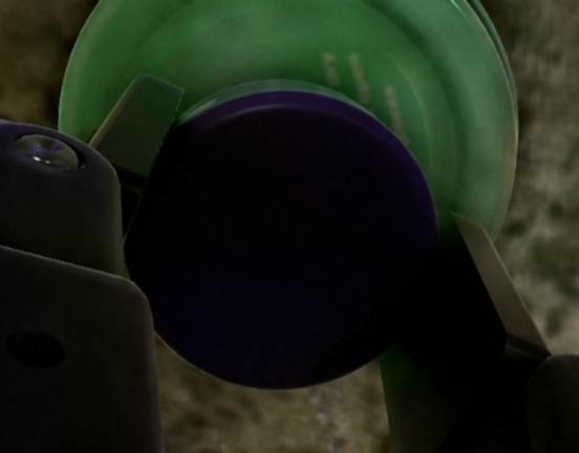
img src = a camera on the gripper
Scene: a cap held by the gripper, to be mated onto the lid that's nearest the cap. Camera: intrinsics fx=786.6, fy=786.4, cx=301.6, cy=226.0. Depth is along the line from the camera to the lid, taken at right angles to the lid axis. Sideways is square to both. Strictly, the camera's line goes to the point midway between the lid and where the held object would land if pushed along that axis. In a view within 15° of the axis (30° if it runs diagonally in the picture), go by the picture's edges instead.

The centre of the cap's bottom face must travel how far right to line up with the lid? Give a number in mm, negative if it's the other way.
-3.1

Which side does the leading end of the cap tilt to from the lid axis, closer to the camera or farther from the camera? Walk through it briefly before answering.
Leading end at (277, 219)
10 mm back along its center line: (282, 241)
If it were straight, that would be at (266, 246)
The difference has a component of 9.5 px closer to the camera
At about 7.0 px/mm, that's 9.5 / 7.0 = 1.4 mm
Its rear end leans asin(1.4 / 10) = 8° that way, so its leading end points farther from the camera
Final answer: farther

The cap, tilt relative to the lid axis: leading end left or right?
left

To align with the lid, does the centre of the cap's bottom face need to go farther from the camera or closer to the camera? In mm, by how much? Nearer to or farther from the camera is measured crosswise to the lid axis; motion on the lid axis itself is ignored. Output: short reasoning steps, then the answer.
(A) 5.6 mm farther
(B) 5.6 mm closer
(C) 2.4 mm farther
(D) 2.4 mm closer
Leading end at (277, 219), lid at (279, 161)
Gap along the axis ≈ 7.6 mm
Pushed straight on, it lands at (284, 202)
Its miss has a component of 35.2 px farther from the camera
Scale that way ≈ 6.28 px/mm
Offset = 35.2 / 6.28 = 5.6 mm
Final answer: B

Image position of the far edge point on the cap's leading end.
(227, 339)

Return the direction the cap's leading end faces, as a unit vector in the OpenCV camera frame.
[-0.10, -0.30, 0.95]

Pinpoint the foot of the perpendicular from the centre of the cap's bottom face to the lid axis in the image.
(272, 176)

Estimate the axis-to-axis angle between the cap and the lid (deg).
12 deg
